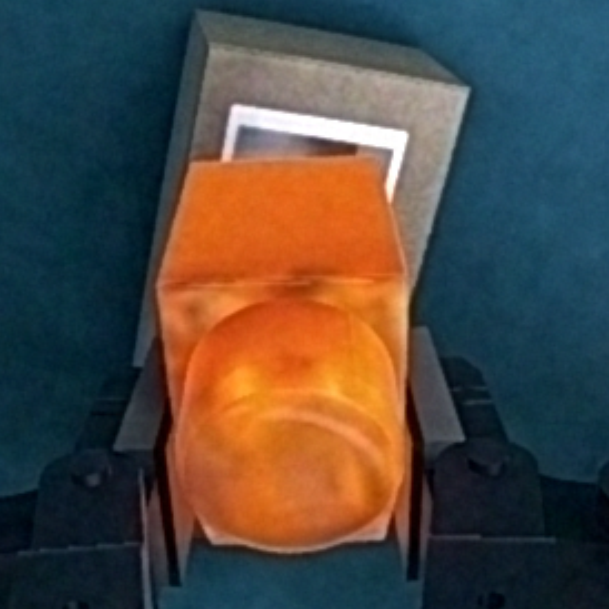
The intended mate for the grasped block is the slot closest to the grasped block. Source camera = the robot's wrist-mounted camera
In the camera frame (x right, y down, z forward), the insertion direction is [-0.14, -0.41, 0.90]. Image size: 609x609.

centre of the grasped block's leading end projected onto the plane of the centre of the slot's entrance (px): (268, 260)
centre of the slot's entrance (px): (283, 285)
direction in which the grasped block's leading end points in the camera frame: [0.03, -0.42, 0.91]
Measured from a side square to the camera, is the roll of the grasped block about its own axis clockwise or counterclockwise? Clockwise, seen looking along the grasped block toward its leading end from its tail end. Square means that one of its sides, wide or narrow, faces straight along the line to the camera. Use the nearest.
counterclockwise
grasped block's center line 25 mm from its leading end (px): (291, 414)
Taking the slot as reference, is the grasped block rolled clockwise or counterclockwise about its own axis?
counterclockwise
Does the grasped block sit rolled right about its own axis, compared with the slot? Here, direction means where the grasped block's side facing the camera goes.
no
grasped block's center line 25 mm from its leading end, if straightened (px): (320, 412)
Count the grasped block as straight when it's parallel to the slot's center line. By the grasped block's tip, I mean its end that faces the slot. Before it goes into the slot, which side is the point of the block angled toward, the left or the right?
It's angled toward the right.
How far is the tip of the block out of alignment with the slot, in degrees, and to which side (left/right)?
9 degrees, right
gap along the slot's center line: 27 mm
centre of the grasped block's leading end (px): (291, 328)
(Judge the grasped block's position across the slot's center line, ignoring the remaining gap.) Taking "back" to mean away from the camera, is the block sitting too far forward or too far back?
too far forward
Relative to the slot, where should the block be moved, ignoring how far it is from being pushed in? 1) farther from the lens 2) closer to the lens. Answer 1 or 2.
1
